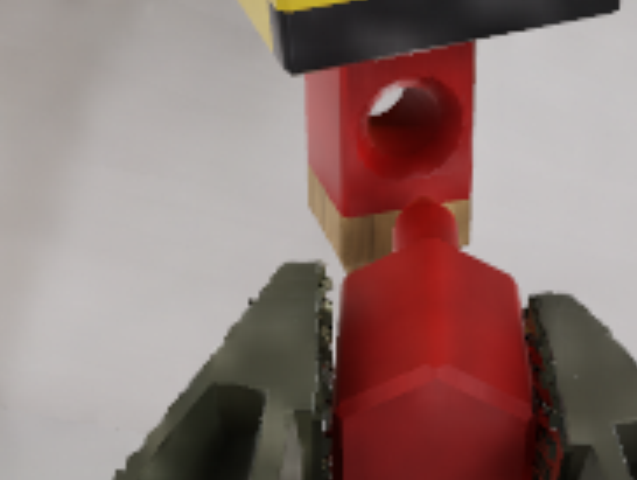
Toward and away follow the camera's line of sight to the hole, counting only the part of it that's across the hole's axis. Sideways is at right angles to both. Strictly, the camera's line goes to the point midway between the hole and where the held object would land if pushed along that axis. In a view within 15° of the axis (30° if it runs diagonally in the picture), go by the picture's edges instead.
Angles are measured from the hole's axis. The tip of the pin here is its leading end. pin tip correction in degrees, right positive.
-16
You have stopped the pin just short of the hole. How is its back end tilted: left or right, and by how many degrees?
Left, 16°
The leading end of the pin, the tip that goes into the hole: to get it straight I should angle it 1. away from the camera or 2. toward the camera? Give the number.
2
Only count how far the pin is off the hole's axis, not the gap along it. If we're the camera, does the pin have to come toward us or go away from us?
toward us
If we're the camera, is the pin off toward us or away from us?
away from us
